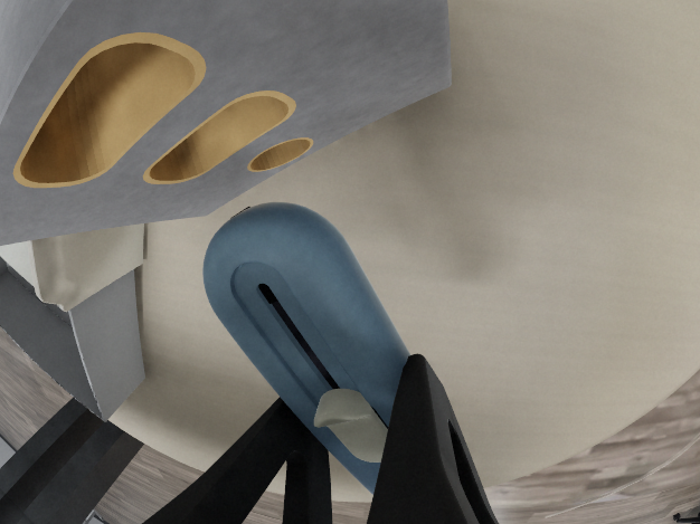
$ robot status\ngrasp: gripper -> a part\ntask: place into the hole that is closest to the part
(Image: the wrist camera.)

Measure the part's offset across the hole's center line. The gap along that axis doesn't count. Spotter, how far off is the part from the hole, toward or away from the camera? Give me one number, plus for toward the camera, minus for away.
+10.3 mm
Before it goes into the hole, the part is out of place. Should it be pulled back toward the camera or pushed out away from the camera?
Pushed out
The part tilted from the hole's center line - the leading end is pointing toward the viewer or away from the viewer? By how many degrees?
Toward, 12 degrees
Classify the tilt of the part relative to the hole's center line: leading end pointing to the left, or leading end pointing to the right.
Left
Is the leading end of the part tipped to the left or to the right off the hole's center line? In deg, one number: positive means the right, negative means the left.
-9
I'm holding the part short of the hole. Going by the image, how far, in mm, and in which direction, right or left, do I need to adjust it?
1.2 mm, right
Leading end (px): (236,214)
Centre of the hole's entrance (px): (216,142)
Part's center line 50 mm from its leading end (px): (362,402)
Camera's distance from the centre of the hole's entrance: 8.1 cm
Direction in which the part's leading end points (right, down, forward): [-0.47, -0.83, -0.28]
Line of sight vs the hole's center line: 67 degrees
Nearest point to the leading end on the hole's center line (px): (245,220)
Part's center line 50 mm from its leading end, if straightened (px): (345,443)
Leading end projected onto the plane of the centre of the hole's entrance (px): (204,126)
